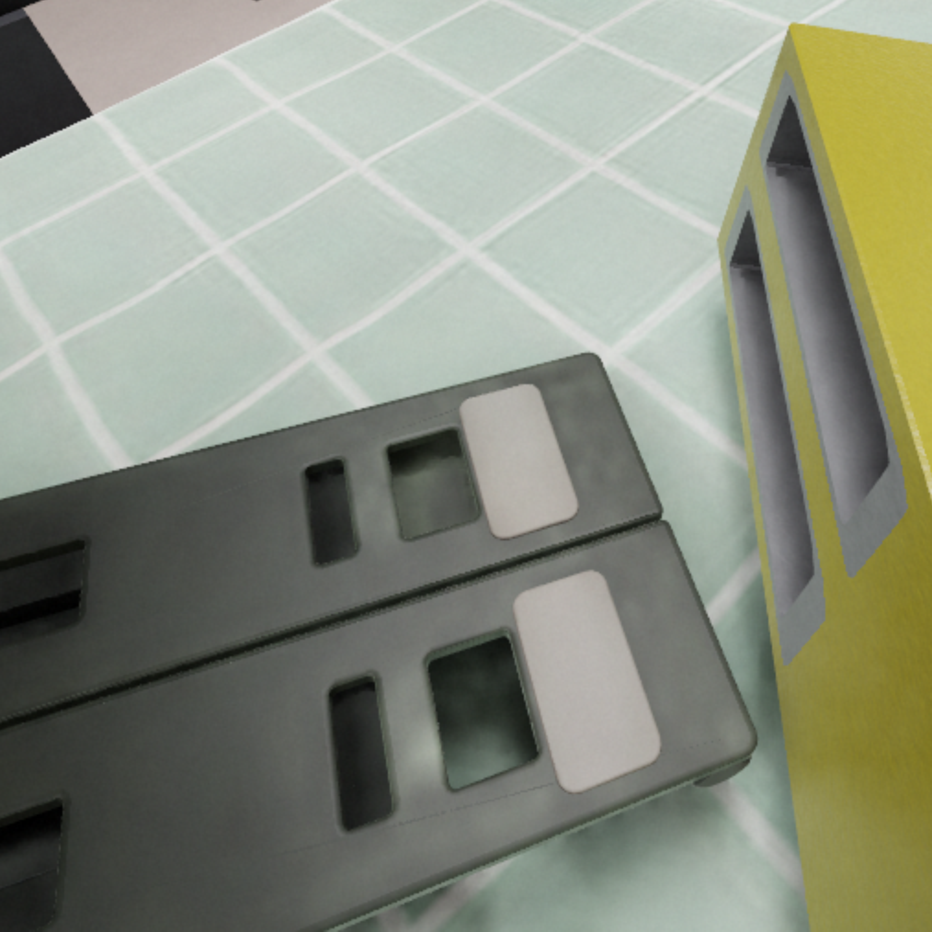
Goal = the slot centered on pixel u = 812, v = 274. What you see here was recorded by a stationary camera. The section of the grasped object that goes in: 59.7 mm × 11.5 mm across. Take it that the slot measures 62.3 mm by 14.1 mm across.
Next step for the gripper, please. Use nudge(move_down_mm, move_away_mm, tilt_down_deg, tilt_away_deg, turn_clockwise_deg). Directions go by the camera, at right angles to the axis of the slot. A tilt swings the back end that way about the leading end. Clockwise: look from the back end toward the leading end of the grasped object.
nudge(-35.1, -20.3, -19, 6, 0)
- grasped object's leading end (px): [663, 531]
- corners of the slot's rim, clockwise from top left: [791, 90], [893, 458], [843, 532], [764, 163]
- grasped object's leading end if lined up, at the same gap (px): [717, 263]
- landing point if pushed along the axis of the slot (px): [749, 537]
